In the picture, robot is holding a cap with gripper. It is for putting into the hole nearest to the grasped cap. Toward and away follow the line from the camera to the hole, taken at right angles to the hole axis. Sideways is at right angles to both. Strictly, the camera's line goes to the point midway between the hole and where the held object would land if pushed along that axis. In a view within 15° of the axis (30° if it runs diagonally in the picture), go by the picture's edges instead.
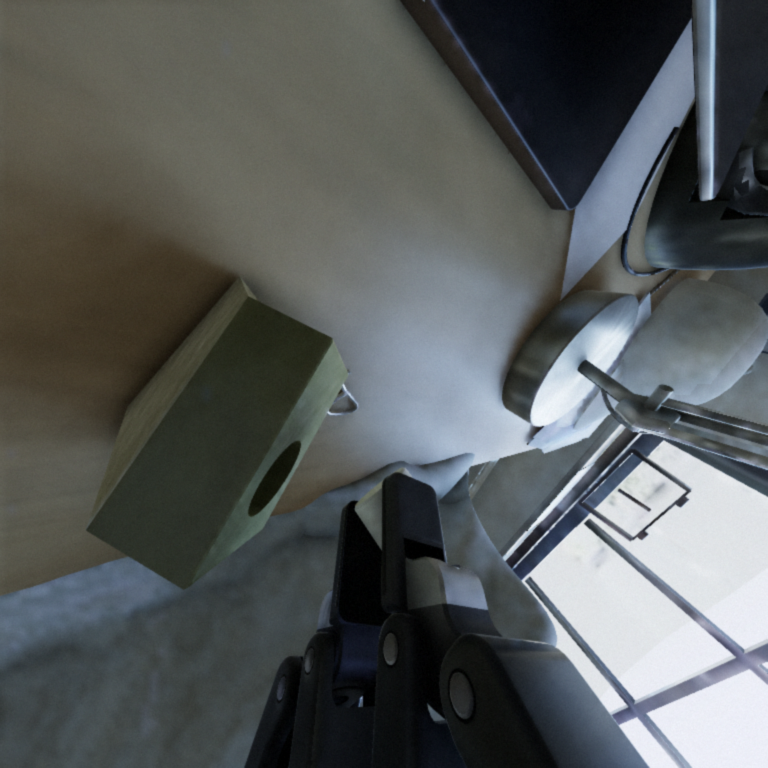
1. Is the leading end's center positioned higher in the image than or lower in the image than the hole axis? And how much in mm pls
higher, 15 mm
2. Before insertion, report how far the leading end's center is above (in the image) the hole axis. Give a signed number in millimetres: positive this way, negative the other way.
15
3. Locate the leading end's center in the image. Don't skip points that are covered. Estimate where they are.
(379, 486)
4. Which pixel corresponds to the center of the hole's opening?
(277, 476)
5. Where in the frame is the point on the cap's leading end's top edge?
(403, 466)
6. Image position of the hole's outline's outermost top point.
(300, 441)
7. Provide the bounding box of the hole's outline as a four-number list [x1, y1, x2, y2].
[248, 440, 300, 516]
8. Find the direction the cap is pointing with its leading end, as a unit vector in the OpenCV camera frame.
[-0.60, -0.77, 0.20]
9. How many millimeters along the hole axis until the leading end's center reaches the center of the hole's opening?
38 mm
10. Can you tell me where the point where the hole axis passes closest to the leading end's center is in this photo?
(361, 523)
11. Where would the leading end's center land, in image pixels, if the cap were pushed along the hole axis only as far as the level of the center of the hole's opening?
(298, 442)
